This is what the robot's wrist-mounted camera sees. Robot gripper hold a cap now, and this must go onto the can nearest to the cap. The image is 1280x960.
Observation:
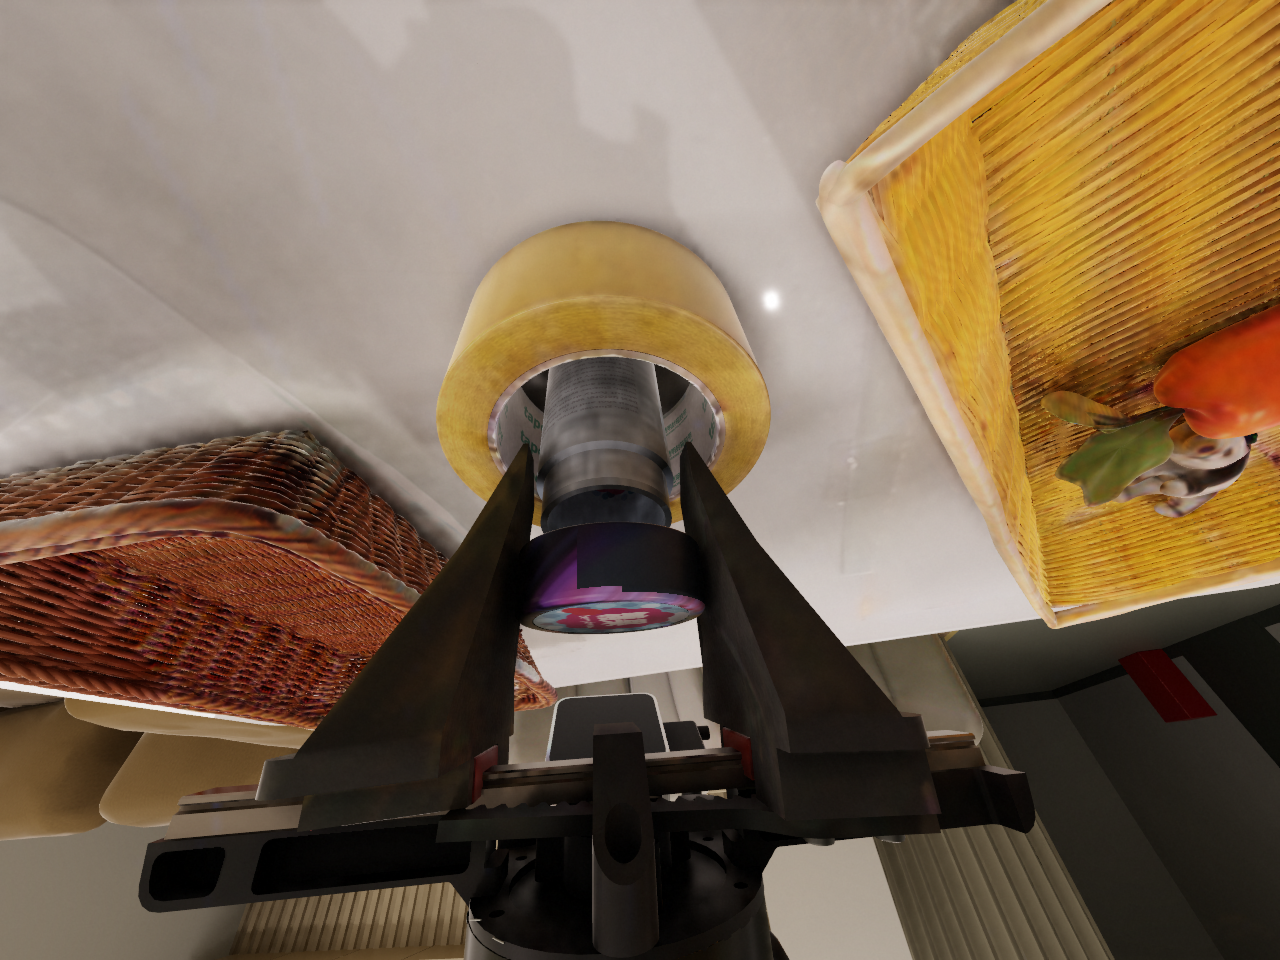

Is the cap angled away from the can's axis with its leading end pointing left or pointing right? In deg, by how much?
0 deg

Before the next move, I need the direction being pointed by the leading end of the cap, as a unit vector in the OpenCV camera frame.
[-0.06, -0.87, 0.48]

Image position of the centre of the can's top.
[607, 524]

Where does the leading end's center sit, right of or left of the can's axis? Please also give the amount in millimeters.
right, 0.7 mm

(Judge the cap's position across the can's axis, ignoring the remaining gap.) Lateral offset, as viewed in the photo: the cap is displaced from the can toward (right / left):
Right

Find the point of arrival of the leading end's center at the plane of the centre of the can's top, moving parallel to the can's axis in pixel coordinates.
[609, 518]

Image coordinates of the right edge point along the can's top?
[672, 522]

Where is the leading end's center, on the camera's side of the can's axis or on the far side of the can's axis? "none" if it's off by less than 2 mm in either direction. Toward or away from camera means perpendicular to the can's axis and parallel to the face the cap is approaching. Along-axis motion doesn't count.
camera's side

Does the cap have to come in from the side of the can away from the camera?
No

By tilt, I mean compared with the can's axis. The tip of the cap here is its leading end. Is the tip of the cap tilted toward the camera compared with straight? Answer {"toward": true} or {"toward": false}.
{"toward": true}

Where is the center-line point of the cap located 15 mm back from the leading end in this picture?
[612, 610]

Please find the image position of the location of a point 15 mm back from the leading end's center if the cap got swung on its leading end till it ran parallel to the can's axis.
[612, 608]

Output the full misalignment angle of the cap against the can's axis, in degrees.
10 deg

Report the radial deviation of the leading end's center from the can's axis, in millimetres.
3.6 mm
